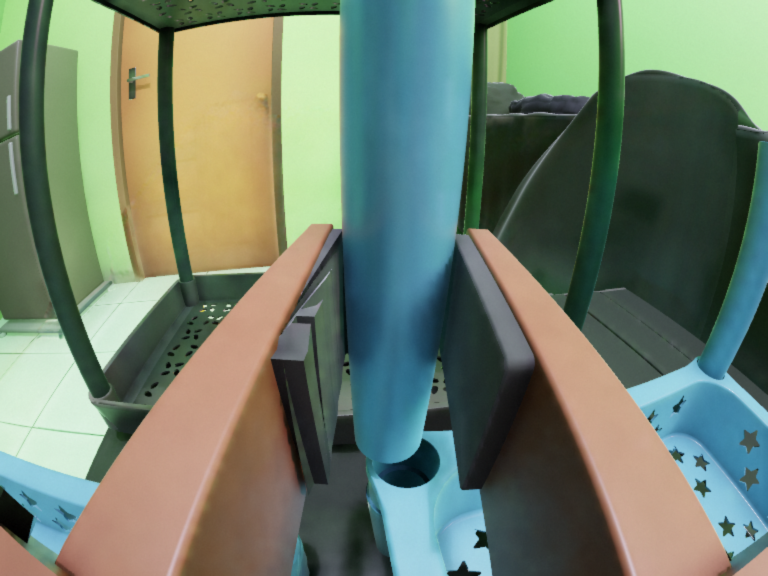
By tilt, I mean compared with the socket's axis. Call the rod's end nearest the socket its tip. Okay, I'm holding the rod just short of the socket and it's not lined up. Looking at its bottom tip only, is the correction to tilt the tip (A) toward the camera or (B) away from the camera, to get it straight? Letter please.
A
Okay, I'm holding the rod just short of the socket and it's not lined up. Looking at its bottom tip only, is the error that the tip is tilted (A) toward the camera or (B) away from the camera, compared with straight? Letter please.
B
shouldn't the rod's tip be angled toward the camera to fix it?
yes
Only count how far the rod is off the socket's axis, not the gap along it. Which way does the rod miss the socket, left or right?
left
